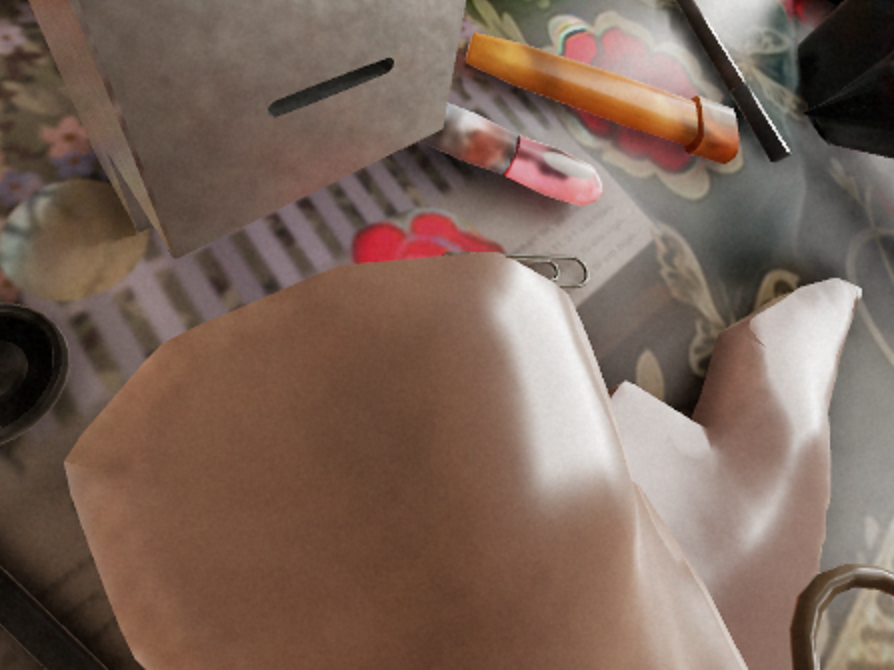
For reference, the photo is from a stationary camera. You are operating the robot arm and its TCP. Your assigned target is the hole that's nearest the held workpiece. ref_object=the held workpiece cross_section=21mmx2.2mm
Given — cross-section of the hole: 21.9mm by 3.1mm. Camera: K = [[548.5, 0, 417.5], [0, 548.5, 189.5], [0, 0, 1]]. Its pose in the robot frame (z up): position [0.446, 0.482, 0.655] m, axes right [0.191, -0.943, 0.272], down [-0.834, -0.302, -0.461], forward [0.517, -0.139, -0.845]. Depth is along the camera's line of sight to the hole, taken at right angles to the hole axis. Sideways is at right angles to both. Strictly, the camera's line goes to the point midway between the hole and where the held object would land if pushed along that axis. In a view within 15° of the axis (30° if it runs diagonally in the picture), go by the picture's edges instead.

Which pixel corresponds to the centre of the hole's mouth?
[335, 86]

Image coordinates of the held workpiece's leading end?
[799, 596]

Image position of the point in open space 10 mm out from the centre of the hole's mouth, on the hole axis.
[375, 124]

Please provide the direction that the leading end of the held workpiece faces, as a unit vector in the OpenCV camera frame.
[-0.67, -0.57, 0.47]

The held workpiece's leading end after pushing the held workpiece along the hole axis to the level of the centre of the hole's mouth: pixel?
[285, 76]

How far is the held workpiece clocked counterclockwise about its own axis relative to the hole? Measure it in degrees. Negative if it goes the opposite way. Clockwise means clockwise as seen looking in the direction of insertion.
0

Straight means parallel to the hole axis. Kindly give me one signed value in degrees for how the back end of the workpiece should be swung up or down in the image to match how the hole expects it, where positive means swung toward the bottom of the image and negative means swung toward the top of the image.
+4°

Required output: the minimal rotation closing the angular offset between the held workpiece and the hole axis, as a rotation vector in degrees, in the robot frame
[1, -2, -3]

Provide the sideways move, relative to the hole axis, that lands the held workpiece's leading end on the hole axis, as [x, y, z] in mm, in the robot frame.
[4.9, -6.2, -4.7]

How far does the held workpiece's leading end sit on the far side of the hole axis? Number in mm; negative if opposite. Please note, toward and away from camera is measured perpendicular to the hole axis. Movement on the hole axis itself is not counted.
-8.3
